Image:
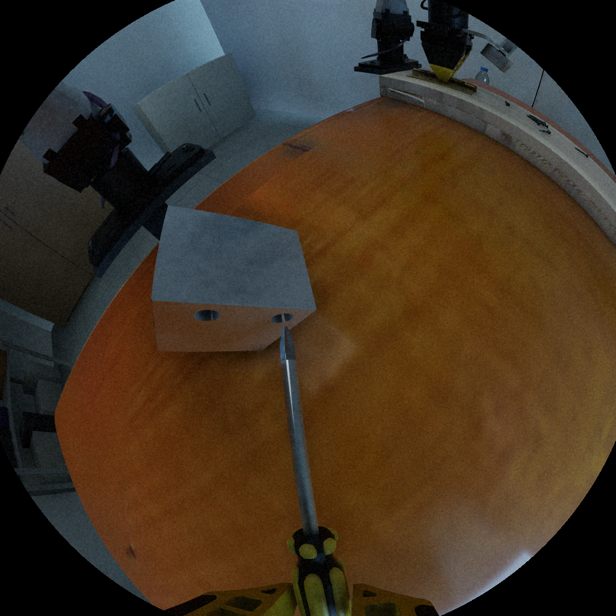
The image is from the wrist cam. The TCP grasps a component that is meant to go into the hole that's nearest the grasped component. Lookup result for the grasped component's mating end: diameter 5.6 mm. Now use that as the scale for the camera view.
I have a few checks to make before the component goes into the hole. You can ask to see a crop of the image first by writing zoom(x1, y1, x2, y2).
zoom(210, 290, 330, 410)
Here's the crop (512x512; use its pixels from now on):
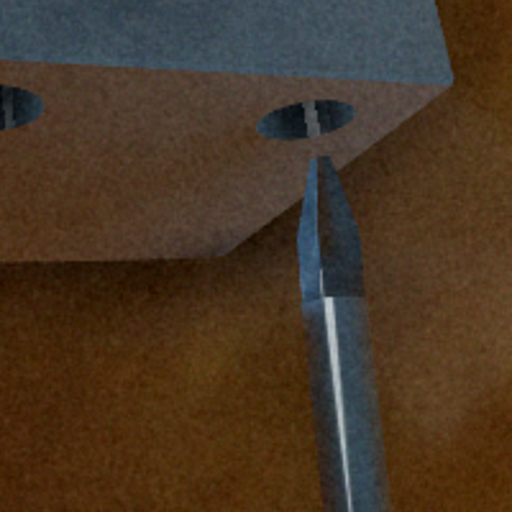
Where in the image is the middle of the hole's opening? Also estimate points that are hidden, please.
(306, 120)
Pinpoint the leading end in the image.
(320, 157)
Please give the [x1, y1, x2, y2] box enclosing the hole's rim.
[256, 100, 355, 139]
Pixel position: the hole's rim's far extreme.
(309, 137)
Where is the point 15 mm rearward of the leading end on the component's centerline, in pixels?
(336, 326)
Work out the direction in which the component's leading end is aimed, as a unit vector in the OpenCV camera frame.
[-0.12, -0.92, 0.38]
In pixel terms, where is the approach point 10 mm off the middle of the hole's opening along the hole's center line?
(324, 221)
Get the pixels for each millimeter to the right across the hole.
10.5
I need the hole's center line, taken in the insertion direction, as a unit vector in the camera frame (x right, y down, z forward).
[-0.21, -0.90, 0.38]
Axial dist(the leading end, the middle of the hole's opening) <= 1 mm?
No
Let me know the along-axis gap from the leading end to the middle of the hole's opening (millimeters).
5.7 mm
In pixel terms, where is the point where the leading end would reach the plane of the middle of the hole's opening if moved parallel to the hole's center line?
(309, 99)
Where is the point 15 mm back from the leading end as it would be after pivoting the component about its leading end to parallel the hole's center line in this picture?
(352, 324)
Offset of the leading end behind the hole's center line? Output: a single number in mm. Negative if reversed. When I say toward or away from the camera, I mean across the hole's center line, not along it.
-5.3
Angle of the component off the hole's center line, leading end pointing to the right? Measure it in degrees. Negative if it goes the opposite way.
5
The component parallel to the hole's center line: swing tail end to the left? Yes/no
No
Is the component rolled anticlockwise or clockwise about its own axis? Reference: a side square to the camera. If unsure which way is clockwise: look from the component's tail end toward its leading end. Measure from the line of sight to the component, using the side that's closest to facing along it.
Clockwise
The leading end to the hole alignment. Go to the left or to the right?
Left
